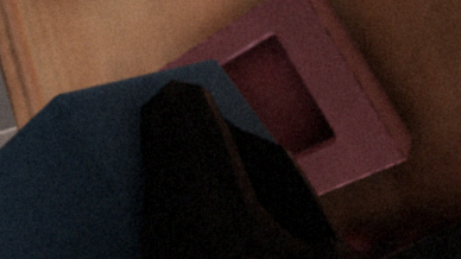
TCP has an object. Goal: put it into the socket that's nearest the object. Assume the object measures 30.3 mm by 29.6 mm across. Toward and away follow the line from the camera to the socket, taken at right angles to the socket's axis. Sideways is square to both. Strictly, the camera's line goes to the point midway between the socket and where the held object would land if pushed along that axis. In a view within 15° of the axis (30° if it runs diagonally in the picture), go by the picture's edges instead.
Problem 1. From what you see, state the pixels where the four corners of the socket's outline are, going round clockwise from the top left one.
(178, 87), (273, 29), (339, 141), (234, 188)
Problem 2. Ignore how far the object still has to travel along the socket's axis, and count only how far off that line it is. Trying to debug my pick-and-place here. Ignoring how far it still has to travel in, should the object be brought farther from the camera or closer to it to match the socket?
Closer
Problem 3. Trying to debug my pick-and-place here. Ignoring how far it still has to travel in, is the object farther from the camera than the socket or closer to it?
Farther
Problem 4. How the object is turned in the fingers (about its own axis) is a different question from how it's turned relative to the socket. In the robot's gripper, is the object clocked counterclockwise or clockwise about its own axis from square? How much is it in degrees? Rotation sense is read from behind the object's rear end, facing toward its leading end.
0°
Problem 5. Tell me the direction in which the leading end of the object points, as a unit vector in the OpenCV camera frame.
[0.51, -0.12, 0.85]
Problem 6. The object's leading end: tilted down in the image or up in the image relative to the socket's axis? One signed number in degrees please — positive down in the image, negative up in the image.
1
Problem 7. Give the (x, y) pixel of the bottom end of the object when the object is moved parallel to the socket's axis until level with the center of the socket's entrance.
(240, 121)
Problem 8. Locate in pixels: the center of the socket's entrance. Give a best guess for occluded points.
(253, 112)
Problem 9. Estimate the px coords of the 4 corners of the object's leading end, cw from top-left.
(133, 123), (215, 56), (293, 162), (199, 221)
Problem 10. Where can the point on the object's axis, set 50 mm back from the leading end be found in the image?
(89, 208)
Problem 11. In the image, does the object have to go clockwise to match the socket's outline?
Yes.
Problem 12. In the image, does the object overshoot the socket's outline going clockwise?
No.
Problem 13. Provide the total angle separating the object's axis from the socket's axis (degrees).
1°
